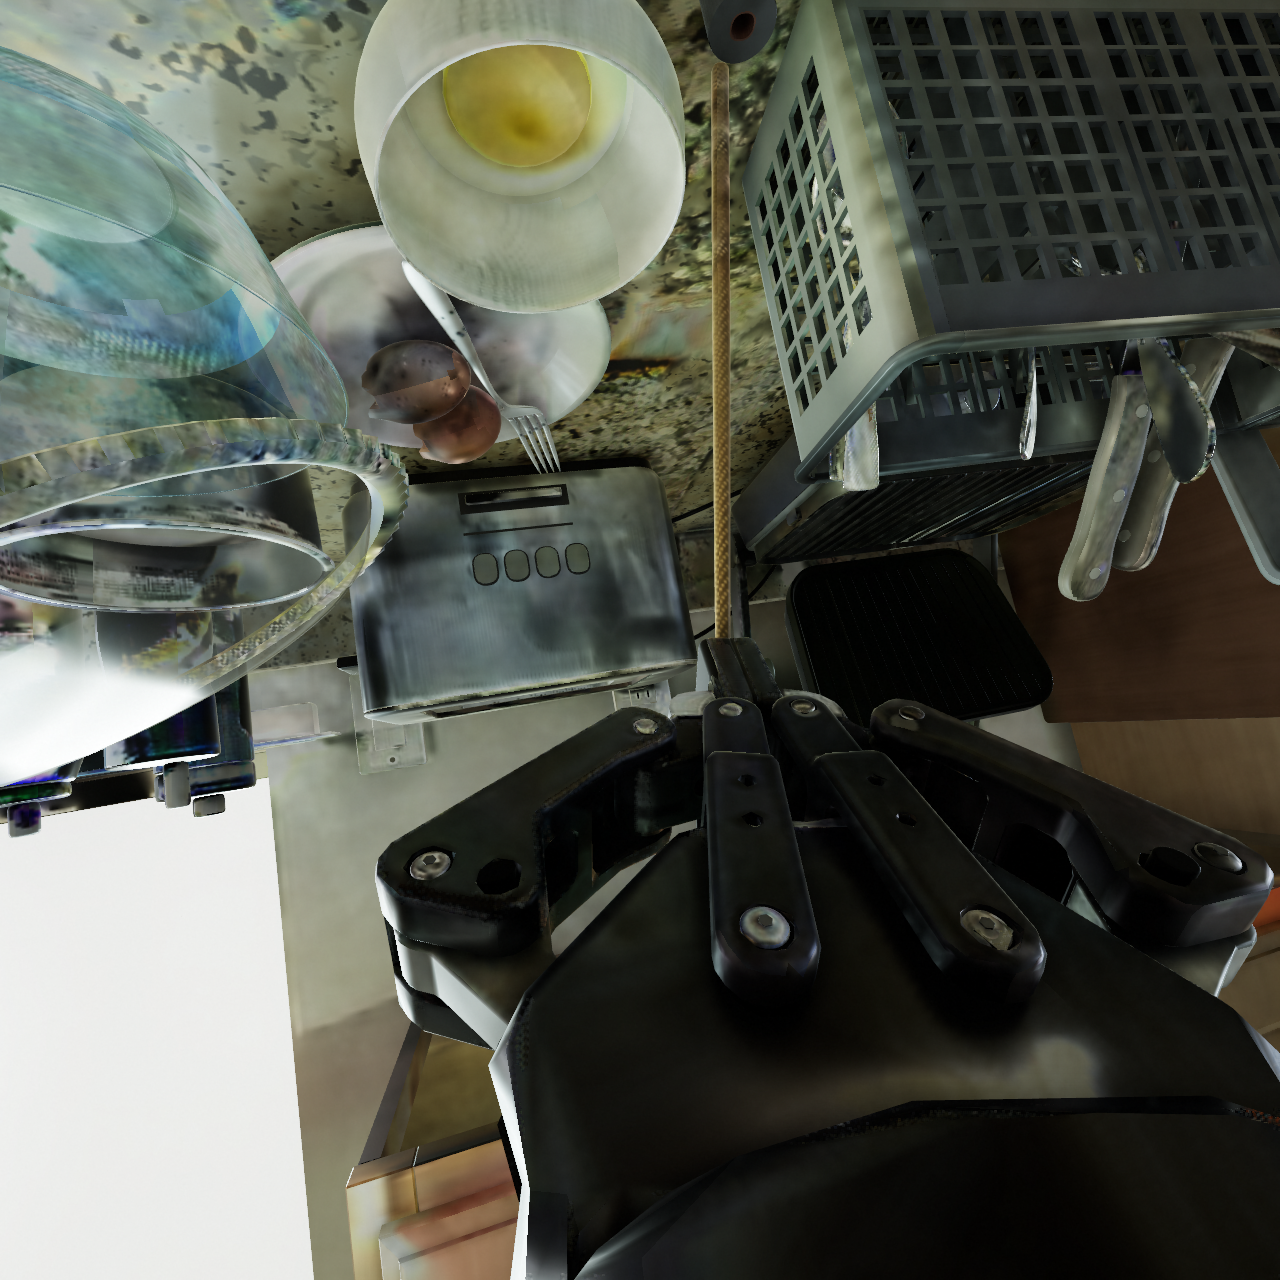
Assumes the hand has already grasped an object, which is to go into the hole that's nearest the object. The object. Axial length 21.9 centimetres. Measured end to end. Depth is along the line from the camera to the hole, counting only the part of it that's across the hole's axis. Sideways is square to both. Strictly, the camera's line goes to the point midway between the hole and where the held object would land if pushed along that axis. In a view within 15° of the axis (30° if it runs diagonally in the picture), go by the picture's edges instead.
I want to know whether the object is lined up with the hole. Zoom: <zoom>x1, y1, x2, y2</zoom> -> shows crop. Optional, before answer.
<zoom>590, 0, 760, 170</zoom>
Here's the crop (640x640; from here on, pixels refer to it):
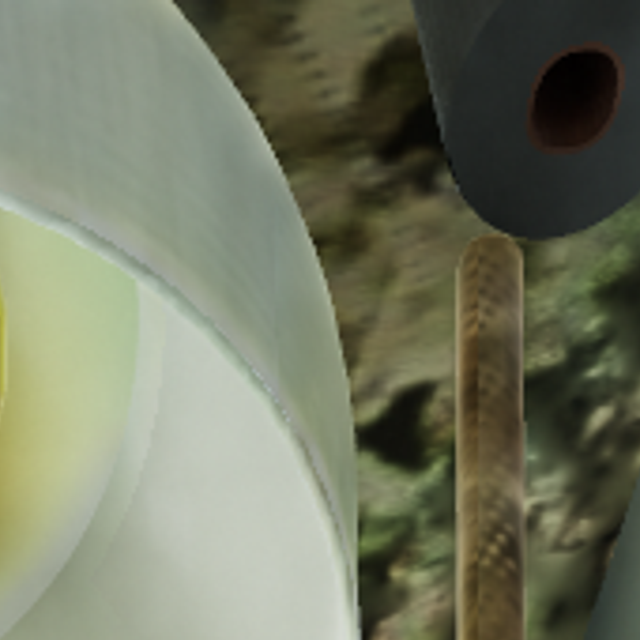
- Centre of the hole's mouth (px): [574, 100]
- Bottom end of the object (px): [489, 259]
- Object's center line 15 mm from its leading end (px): [490, 433]
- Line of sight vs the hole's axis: 40°
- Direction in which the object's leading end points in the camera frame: [0.00, -1.00, 0.07]
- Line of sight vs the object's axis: 43°
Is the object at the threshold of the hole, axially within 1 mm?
No
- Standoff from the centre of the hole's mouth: 10.0 mm
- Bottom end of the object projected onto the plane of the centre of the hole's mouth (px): [465, 156]
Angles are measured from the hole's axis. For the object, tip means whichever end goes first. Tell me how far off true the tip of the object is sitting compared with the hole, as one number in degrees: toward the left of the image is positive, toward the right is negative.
-11°
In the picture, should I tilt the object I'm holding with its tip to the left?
Yes
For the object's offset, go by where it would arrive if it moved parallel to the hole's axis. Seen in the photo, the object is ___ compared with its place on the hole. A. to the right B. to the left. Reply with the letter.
B
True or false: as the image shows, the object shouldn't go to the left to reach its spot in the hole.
True
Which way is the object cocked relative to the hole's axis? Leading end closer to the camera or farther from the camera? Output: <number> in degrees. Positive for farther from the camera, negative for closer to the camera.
0
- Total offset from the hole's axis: 9.0 mm
